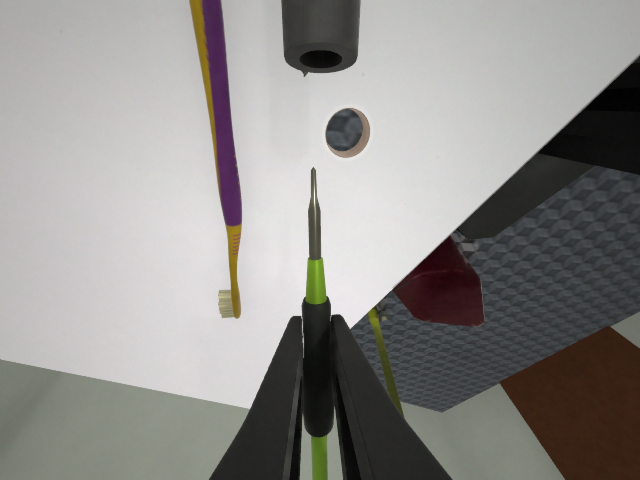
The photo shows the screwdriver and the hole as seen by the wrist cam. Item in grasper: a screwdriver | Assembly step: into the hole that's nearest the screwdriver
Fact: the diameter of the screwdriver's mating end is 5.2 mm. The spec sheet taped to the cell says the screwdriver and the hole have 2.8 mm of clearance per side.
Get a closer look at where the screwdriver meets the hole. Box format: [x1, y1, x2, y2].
[140, 0, 460, 320]
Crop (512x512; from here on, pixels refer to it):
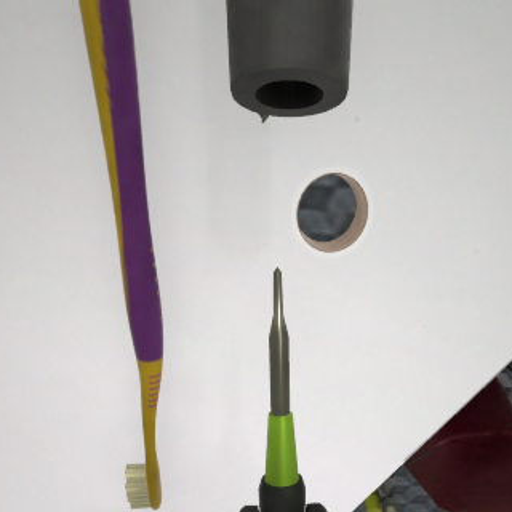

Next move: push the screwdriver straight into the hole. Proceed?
Not yet. Tilt the screwdriver's tail end 9° away from the camera, pivoting on its leading end. Shift the screwdriver 2.0 mm right and 4.6 mm away from the camera. Then guide it straight in.

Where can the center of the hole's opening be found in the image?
[289, 96]

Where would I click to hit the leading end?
[277, 266]

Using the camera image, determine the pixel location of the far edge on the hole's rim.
[288, 109]

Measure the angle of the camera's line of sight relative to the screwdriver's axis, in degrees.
82°

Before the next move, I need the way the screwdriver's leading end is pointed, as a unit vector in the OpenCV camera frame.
[-0.02, -0.98, -0.19]

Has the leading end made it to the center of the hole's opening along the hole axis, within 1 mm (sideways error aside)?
no

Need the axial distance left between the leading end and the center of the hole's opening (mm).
25.2 mm

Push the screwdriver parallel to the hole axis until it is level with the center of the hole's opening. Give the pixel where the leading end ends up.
[275, 82]

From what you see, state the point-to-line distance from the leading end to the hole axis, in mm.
5.0 mm
